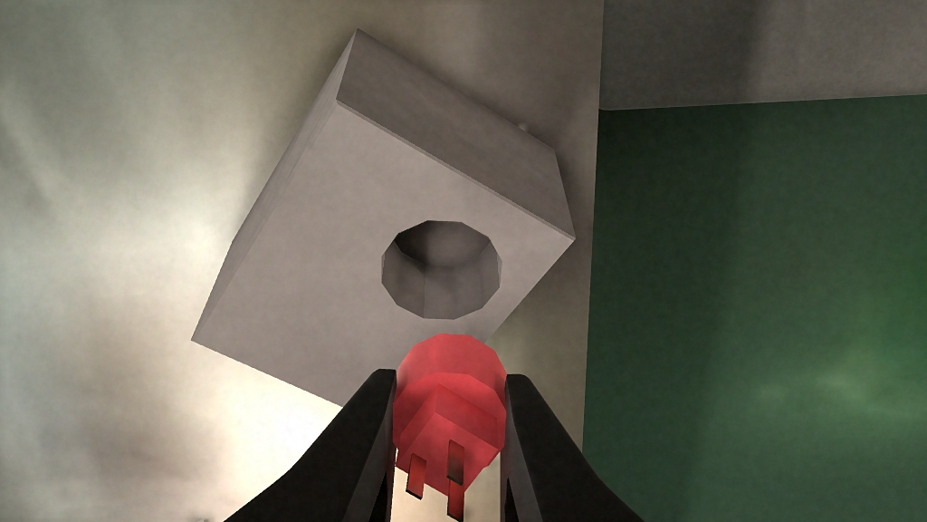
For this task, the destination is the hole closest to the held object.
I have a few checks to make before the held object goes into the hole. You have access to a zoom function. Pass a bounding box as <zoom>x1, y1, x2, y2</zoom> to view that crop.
<zoom>240, 2, 760, 522</zoom>
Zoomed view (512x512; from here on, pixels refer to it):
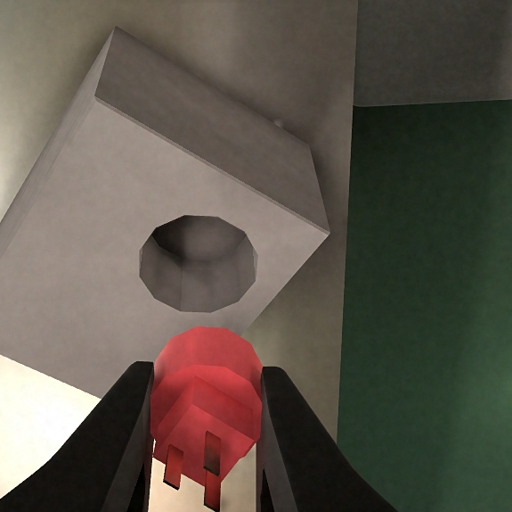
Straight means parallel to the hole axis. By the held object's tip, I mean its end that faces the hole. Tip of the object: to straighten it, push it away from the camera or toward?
Toward
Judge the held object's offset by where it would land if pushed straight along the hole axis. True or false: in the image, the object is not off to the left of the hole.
True
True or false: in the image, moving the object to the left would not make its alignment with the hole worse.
True
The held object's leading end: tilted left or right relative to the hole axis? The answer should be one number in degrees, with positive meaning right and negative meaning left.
2
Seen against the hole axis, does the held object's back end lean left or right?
Left
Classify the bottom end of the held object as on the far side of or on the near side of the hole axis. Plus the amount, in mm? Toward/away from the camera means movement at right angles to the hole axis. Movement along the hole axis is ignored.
Far side, 4.5 mm
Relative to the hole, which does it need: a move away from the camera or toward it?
toward
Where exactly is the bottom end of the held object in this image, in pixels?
[208, 373]
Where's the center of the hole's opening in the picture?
[198, 266]
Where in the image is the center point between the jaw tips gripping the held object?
[206, 395]
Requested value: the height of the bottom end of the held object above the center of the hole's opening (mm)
23.3 mm
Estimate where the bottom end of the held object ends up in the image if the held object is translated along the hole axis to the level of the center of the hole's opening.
[208, 286]
